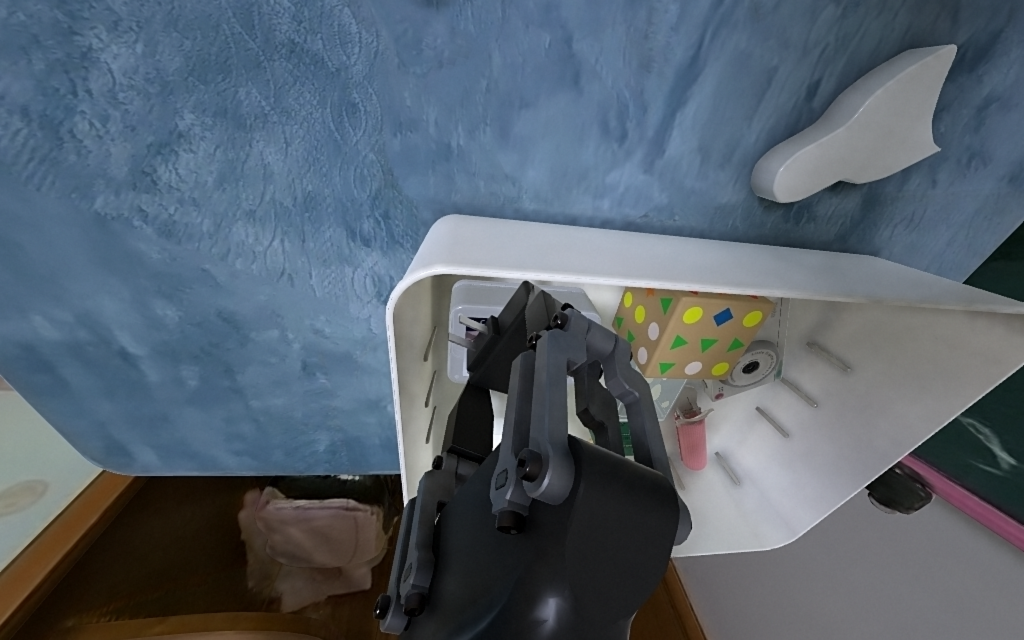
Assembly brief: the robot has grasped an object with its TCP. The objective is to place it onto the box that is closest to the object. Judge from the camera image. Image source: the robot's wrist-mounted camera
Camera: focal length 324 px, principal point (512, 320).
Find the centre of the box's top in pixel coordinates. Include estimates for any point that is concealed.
(522, 350)
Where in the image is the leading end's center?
(517, 330)
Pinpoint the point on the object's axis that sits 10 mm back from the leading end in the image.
(519, 341)
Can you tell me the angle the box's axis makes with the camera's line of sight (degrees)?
40
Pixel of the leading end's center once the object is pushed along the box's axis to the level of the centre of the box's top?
(516, 328)
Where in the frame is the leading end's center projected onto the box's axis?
(523, 353)
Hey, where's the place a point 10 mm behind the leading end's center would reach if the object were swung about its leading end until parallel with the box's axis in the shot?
(519, 340)
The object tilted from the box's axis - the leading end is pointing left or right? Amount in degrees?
0°
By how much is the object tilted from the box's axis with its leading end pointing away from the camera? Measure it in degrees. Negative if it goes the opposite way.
-1
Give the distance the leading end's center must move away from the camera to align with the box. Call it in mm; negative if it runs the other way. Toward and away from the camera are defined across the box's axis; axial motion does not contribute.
+17.9
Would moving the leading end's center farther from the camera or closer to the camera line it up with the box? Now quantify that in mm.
17.9 mm farther
